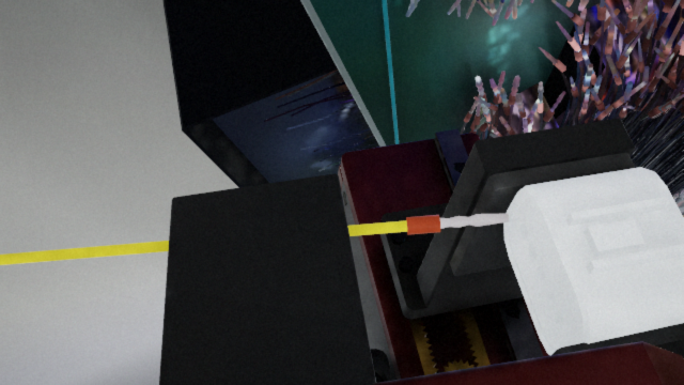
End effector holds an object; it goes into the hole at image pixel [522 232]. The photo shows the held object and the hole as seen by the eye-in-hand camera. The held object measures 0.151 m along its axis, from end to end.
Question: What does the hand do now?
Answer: Swing the object's tail end 5° down in the image and 12° towards the camera, pivoting on its leading end. Shift the object 2.9 mm down in the image and 1.5 mm towards the camera. Then guide it straight in.
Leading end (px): [508, 217]
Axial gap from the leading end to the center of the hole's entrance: 1.5 mm
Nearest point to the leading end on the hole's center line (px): [514, 233]
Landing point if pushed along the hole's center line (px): [515, 216]
